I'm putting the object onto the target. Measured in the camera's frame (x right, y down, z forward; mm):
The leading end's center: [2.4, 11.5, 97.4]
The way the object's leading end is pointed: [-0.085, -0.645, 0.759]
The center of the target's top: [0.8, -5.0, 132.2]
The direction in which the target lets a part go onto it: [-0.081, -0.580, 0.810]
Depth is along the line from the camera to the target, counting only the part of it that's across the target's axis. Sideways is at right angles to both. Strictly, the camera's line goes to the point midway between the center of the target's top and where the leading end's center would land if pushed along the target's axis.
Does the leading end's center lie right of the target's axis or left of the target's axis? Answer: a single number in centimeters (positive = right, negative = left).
-0.1
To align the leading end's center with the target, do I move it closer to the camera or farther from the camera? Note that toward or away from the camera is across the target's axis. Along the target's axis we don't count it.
Farther
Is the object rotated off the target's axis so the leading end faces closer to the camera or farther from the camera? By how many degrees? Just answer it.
5° closer
